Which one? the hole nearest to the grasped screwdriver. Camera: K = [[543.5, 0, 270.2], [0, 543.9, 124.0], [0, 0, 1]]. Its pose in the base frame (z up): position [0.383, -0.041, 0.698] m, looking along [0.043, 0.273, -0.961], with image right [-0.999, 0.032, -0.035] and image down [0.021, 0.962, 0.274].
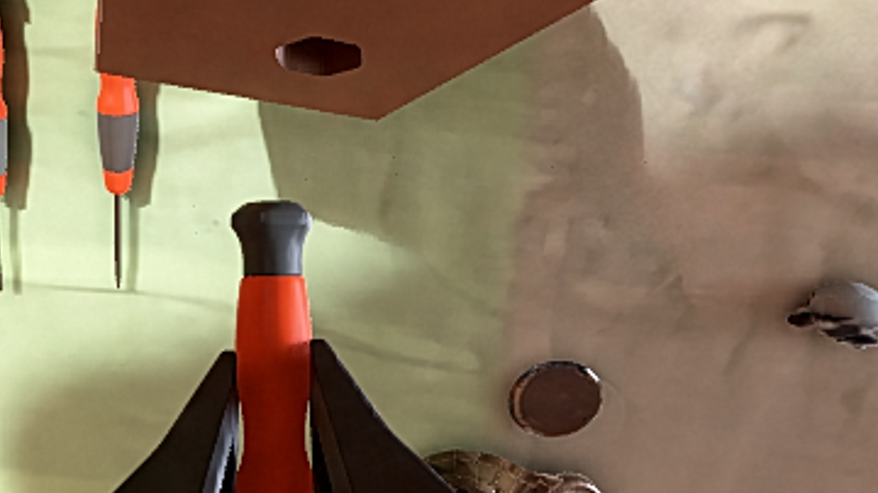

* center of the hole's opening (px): [319, 58]
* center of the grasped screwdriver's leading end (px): [271, 203]
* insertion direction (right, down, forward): [0.06, -0.95, 0.30]
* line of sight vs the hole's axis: 65 deg
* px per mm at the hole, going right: 4.9
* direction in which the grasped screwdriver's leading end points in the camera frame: [-0.01, -0.96, 0.29]
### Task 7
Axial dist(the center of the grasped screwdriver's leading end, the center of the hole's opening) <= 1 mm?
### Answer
no
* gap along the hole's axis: 28.8 mm
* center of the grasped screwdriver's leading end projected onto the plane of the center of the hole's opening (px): [279, 74]
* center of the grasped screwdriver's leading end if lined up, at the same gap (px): [313, 197]
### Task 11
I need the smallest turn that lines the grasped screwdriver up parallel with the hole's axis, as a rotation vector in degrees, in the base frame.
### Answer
[1, 2, -4]
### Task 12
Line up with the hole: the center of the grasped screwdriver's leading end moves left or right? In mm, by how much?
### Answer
right, 8.3 mm
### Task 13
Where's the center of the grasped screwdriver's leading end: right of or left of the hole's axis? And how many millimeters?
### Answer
left, 8.3 mm
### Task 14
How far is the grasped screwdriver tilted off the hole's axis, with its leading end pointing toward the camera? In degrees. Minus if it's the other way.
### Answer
1
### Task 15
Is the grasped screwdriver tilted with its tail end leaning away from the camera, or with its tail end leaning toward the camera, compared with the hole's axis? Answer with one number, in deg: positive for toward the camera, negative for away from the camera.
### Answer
-1
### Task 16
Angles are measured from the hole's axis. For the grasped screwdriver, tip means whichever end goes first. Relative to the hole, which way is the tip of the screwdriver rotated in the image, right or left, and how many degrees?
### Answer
Left, 4 degrees
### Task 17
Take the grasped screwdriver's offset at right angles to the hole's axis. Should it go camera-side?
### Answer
Yes.
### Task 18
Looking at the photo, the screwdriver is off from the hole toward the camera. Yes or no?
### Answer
No
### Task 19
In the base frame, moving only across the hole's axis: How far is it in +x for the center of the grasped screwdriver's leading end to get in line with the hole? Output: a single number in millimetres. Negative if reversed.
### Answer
-8.5
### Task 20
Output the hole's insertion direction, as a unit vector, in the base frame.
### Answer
[-0.07, -0.83, -0.55]
